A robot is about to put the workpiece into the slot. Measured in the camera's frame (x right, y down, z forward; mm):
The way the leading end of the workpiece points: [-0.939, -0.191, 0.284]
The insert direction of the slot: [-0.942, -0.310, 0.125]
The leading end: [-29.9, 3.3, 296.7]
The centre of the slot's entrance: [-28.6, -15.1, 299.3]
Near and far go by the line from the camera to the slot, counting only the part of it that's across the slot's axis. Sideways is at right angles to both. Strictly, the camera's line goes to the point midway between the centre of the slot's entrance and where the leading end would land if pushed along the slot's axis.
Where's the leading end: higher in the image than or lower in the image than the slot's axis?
Lower

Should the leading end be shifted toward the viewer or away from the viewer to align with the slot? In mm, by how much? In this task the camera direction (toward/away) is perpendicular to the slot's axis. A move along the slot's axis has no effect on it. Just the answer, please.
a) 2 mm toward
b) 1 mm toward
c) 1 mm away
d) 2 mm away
d

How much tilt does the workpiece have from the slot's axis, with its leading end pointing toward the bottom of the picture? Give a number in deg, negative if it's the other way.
6

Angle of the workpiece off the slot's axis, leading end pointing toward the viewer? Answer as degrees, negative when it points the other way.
-9
